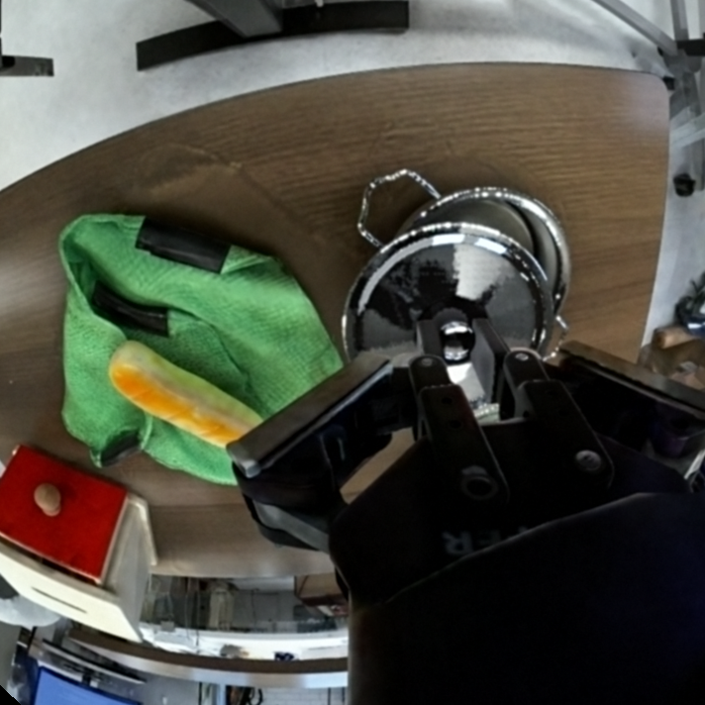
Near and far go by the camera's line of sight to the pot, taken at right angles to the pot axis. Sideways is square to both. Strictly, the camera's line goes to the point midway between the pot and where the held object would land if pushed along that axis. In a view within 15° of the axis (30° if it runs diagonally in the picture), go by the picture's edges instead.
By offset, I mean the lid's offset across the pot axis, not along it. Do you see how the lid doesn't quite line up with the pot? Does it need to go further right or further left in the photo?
It needs to go further right.

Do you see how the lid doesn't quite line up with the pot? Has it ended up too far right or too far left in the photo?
It's ended up too far left.

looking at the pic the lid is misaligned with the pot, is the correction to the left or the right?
to the right

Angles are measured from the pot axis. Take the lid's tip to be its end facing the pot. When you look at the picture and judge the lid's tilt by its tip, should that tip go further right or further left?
The tip should go further left.

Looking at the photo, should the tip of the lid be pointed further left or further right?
It should be pointed further left.

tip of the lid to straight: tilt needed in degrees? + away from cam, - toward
-11°
